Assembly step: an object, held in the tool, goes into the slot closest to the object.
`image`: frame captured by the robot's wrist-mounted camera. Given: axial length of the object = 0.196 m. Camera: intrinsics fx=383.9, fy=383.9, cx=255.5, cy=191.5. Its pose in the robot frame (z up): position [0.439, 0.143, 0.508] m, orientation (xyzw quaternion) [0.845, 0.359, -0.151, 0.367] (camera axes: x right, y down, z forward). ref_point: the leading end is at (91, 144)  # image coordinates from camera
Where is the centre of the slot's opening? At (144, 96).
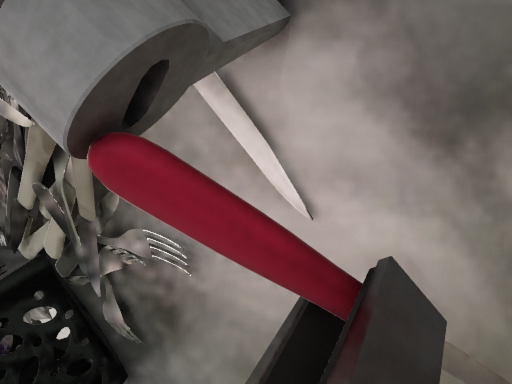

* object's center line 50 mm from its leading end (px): (273, 255)
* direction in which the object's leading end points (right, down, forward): [-0.79, -0.52, -0.32]
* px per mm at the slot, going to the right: 4.5
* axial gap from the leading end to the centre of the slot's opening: 0.09 cm
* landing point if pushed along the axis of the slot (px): (88, 141)
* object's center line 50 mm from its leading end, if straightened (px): (255, 313)

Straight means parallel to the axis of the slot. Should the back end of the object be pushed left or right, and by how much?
Left, 13.8°

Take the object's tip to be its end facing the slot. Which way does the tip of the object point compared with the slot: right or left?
Left

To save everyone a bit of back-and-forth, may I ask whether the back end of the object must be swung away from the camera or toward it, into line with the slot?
Toward

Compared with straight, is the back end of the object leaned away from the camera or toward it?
Away from the camera

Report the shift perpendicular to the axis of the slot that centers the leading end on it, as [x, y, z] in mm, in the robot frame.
[0.0, 7.3, -13.7]

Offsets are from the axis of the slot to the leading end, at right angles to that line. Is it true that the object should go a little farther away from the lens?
Yes

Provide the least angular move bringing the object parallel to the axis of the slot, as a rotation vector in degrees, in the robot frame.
[0, -21, 5]
